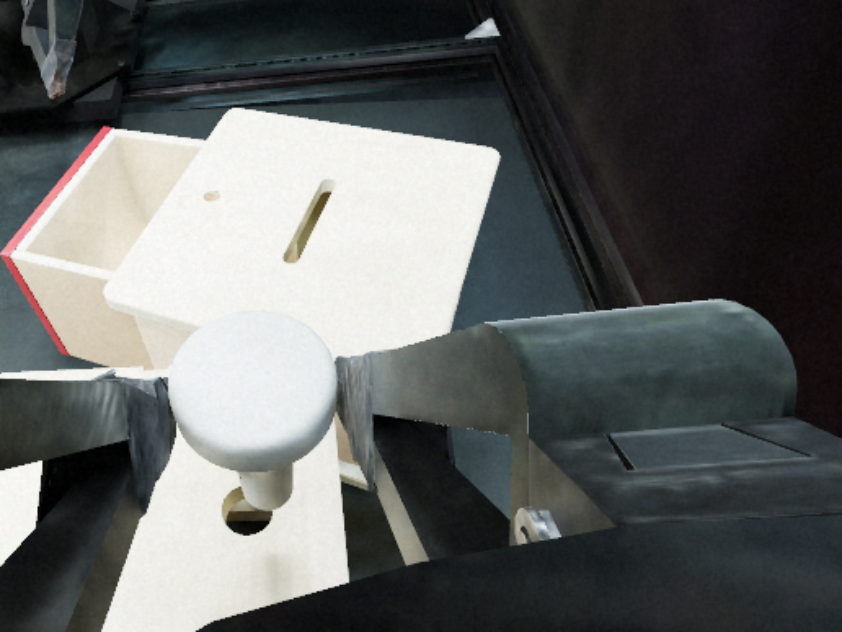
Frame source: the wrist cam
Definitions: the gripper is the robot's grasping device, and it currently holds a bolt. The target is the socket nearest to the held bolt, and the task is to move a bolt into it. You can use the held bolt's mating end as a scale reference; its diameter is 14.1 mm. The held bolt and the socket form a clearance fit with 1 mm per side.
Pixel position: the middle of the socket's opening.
[247, 509]
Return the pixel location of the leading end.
[267, 486]
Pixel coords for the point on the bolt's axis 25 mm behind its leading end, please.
[261, 444]
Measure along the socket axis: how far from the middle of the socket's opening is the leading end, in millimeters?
28.3 mm
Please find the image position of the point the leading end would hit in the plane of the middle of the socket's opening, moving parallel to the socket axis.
[273, 522]
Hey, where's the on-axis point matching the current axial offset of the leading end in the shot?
[238, 473]
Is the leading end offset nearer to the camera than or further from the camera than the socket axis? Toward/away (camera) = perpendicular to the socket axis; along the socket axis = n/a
Nearer
